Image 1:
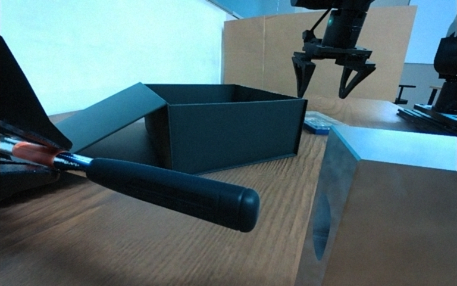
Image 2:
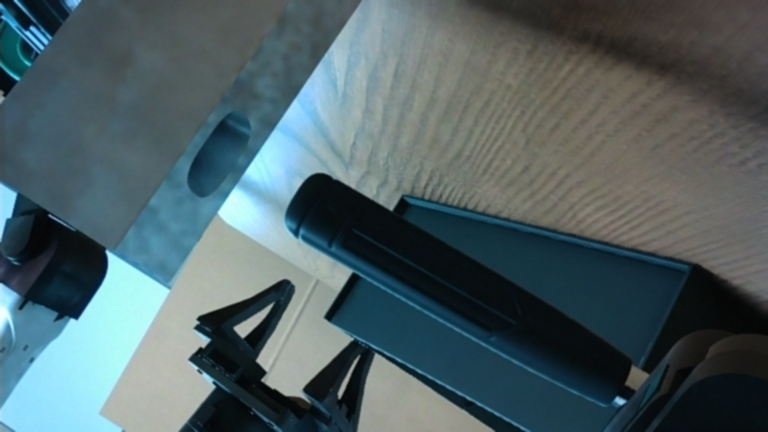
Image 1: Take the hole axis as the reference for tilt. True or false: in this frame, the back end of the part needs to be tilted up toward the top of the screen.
False

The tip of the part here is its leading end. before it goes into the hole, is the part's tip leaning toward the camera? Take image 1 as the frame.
yes

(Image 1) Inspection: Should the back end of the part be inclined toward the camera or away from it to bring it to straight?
The back end should be inclined 7° toward the camera.

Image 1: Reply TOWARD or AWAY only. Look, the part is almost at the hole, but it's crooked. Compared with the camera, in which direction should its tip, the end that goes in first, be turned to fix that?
AWAY
